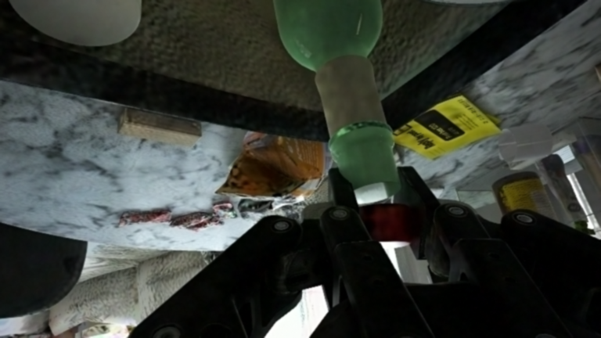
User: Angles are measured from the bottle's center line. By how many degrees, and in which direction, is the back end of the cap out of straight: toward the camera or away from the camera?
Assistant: 4°, away from the camera
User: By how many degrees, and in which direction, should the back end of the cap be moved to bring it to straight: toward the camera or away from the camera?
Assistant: 4°, toward the camera
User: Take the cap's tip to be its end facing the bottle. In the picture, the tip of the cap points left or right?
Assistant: right
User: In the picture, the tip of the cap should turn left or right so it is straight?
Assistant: left
